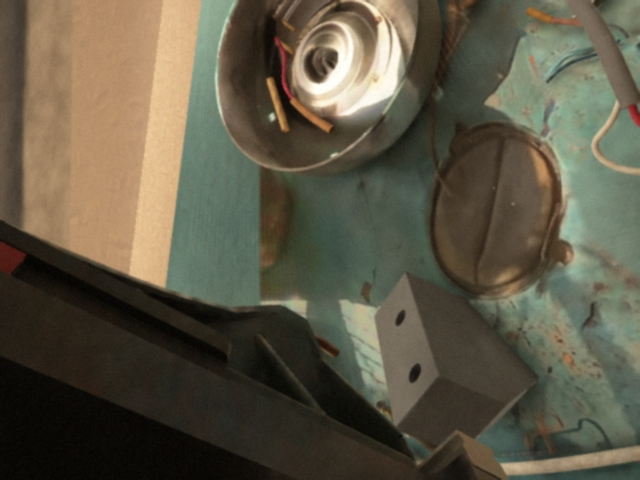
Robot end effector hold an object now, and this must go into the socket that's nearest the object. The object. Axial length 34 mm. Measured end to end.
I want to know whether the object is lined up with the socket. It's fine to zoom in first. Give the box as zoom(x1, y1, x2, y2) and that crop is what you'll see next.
zoom(310, 280, 490, 460)
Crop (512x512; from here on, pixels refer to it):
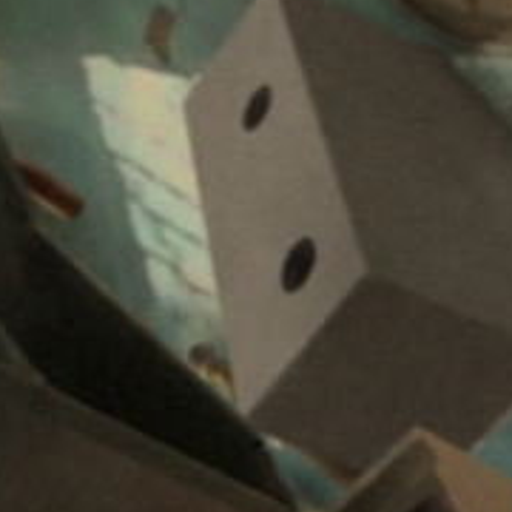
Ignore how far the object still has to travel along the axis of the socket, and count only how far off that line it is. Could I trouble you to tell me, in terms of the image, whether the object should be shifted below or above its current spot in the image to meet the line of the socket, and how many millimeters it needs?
Above, 3.9 mm
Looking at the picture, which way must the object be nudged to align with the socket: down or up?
Up
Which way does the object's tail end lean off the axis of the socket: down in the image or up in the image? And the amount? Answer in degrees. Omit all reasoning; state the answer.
Up, 6°
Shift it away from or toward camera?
Toward
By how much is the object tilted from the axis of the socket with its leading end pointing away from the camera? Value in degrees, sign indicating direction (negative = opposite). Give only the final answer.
+14
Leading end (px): (75, 208)
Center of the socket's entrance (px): (298, 265)
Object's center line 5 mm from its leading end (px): (46, 191)
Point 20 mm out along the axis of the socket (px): (161, 209)
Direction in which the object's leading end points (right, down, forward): [0.75, 0.51, 0.42]
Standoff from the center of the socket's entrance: 28.3 mm
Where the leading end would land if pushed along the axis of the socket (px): (265, 285)
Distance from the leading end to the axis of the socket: 7.4 mm
